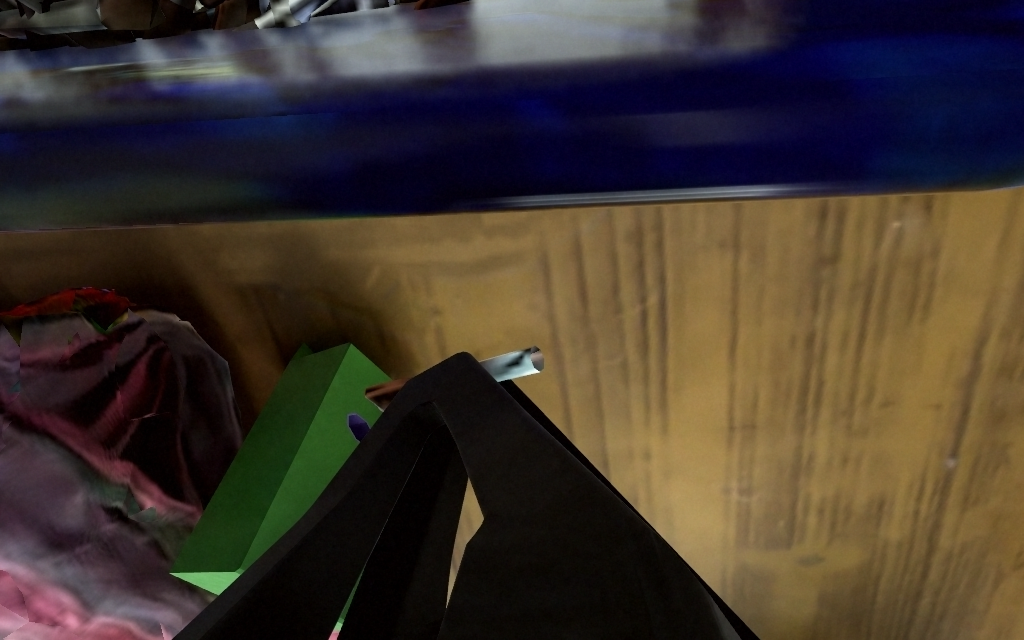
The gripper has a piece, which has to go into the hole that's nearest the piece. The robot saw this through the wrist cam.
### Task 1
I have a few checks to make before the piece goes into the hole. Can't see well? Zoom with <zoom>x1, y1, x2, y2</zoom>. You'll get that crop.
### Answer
<zoom>300, 350, 420, 470</zoom>
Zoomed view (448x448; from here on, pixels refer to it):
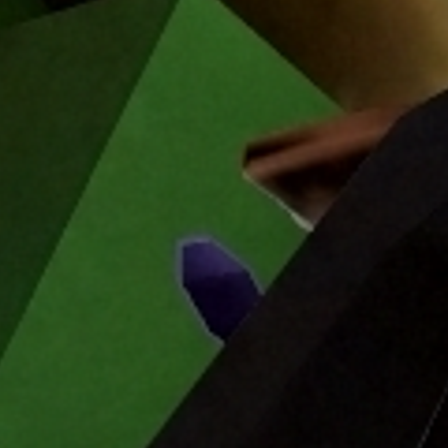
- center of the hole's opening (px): (228, 300)
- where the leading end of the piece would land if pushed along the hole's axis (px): (173, 216)
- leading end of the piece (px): (265, 195)
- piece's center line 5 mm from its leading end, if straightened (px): (327, 181)
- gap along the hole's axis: 7.7 mm
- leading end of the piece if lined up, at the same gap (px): (320, 281)
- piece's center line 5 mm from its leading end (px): (327, 179)

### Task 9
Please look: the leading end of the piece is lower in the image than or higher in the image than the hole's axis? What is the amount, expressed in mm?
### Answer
higher, 5.5 mm

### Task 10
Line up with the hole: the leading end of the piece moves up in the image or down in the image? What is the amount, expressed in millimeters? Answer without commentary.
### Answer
down, 5.5 mm

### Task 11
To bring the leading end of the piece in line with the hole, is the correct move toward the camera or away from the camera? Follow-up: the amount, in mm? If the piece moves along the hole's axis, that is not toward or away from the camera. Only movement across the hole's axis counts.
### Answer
away, 3.0 mm

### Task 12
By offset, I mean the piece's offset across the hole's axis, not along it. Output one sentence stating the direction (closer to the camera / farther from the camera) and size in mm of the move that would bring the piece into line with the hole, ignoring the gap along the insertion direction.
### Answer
Move it 3.0 mm farther from the camera.

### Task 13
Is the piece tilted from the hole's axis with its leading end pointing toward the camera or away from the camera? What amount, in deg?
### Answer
toward, 1°

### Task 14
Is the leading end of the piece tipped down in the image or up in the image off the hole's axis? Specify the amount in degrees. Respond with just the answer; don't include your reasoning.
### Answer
down, 1°
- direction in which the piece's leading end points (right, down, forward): [-0.83, 0.25, 0.50]
